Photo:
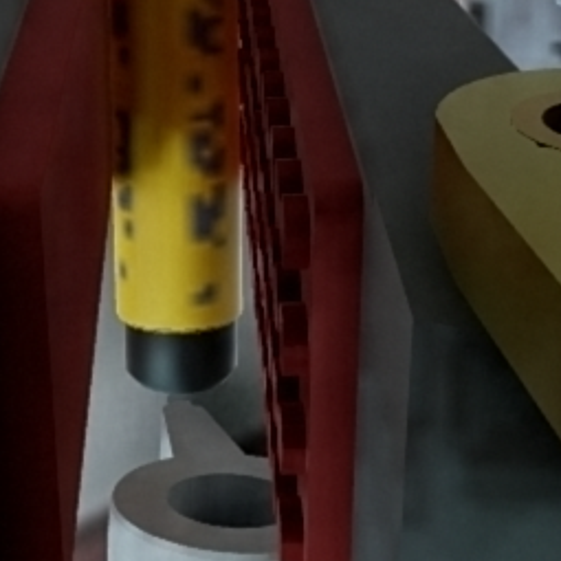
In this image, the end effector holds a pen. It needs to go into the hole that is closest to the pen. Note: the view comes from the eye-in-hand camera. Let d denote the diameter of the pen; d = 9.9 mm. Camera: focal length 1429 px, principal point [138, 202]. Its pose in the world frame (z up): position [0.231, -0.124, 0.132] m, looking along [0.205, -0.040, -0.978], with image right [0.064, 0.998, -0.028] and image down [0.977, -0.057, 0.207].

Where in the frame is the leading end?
[180, 379]
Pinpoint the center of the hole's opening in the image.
[232, 499]
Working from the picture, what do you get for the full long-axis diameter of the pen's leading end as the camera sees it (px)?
112 px
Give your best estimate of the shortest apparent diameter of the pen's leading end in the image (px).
37 px
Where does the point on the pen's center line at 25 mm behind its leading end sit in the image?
[174, 68]
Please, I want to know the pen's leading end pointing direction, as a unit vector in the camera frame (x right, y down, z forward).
[0.03, 0.98, 0.21]
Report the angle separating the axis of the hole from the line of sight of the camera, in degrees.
66 degrees
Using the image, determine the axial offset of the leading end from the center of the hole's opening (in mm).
9.9 mm
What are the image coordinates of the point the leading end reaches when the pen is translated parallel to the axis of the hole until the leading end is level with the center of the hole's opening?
[175, 493]
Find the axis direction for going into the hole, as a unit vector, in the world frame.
[0.99, -0.10, 0.00]
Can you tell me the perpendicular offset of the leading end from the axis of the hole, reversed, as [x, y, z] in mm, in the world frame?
[0.5, 4.6, 0.6]
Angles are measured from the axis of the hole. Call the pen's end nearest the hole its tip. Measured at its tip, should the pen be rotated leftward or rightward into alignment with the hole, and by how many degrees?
Leftward, 4°
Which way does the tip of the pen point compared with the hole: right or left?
Right
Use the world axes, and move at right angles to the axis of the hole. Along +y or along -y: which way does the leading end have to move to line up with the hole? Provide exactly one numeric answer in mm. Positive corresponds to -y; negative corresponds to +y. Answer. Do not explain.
-4.6
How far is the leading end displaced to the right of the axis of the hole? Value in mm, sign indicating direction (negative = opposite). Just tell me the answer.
-4.7
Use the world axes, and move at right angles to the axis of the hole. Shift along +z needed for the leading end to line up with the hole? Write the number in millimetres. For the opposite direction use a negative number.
0.6
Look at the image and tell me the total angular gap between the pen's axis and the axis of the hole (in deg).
4 degrees
